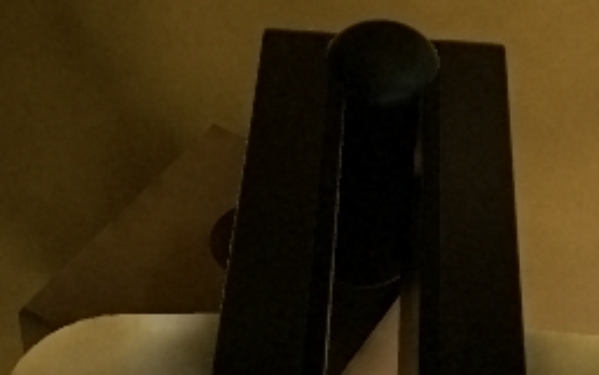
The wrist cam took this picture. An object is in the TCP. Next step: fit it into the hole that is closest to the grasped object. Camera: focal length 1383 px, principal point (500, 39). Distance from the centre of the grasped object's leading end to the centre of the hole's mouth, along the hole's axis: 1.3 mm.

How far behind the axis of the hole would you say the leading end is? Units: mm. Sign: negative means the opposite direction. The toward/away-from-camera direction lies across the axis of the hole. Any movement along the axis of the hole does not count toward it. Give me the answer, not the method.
-2.6
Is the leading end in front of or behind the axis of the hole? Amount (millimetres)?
2.6 mm in front
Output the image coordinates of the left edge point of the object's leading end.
(312, 253)
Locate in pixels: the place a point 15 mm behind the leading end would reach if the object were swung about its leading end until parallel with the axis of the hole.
(375, 130)
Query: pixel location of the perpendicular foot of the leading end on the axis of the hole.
(265, 230)
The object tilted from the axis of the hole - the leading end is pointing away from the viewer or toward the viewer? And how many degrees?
3 degrees away
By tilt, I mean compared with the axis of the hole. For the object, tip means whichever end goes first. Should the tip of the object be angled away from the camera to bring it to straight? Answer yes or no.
no
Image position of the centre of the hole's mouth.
(265, 240)
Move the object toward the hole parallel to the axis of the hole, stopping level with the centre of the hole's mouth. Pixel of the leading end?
(362, 266)
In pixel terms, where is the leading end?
(363, 256)
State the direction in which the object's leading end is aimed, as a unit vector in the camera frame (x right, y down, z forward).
[-0.13, 0.75, 0.65]
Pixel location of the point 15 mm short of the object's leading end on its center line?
(375, 136)
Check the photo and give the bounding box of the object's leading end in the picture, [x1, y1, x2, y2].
[313, 217, 413, 296]
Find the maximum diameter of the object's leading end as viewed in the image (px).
101
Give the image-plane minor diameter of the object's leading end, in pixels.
78
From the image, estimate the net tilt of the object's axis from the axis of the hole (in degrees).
3
